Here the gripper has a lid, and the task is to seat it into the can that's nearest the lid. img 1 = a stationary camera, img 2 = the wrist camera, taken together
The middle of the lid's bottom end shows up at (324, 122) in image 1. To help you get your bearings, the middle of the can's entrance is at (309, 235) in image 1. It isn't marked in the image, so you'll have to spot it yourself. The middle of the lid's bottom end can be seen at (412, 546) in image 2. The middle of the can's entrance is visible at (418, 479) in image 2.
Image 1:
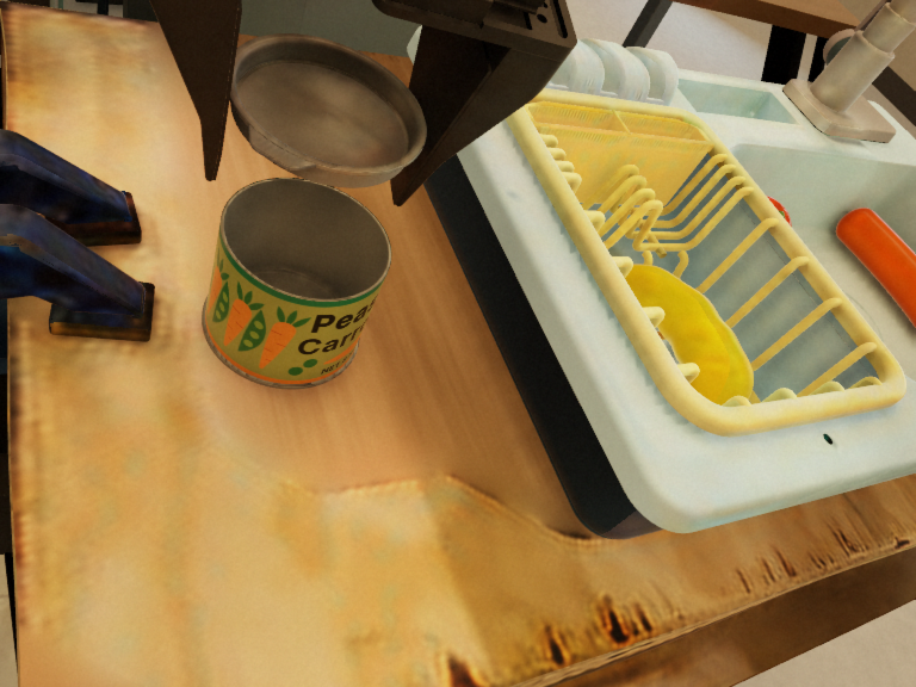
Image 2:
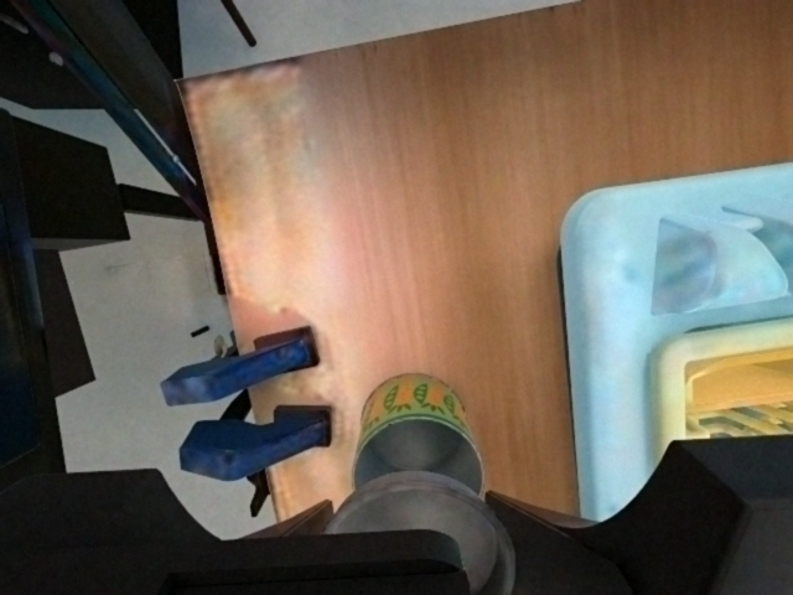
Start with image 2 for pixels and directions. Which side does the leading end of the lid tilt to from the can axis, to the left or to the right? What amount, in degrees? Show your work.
Leading end at (412, 546)
10 mm back along its center line: (414, 573)
If it were straight, that would be at (413, 572)
The difference has a component of 0.5 px to the right
At about 3.14 px/mm, that's 0.5 / 3.14 = 0.2 mm
Its rear end leans asin(0.2 / 10) = 1° that way, so its leading end points to the left
Answer: 1° left

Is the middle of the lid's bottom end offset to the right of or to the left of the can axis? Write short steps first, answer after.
Leading end at (412, 546), can at (418, 479)
Gap along the axis ≈ 44.9 mm
Pushed straight in, it lands at (409, 466)
Its miss has a component of 7.8 px to the left
Scale that way ≈ 2.11 px/mm
Offset = 7.8 / 2.11 = 3.7 mm
Answer: left

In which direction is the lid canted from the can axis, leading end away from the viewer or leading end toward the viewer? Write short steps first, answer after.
If it were straight, the lid would be seen about 44° from end-on
It's seen about 46° from end-on
Its rear end leans 46 - 44 = 2° away from the viewer, so its leading end points toward the viewer
Answer: toward

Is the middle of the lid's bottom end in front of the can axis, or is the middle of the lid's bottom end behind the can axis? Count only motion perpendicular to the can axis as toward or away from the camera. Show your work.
Image 2: leading end at (412, 546), can at (418, 479)
Image 1: leading end at (324, 122), can at (309, 235)
Let g be the gap along the axis, d the offset away from image 2's camera, and s the offset to the right in image 2
s ≈ -3.7 mm
In image 2 it looks 20.3 mm out along the axis: 0.58 g + 0.81 d + 0.01 s = 20.3
In image 1 it looks 36.6 mm out along the axis: 0.73 g - 0.64 d + 0.22 s = 36.6
Solving: g = 45.0 mm, d = -7.1 mm
Answer: in front
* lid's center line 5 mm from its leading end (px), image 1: (327, 110)
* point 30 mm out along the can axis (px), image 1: (328, 173)
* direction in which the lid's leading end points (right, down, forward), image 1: [-0.39, 0.56, 0.74]
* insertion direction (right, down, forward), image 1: [-0.36, 0.60, 0.72]
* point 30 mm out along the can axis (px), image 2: (421, 529)
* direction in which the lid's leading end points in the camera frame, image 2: [-0.01, -0.19, 0.98]
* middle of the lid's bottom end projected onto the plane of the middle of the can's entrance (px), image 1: (297, 221)
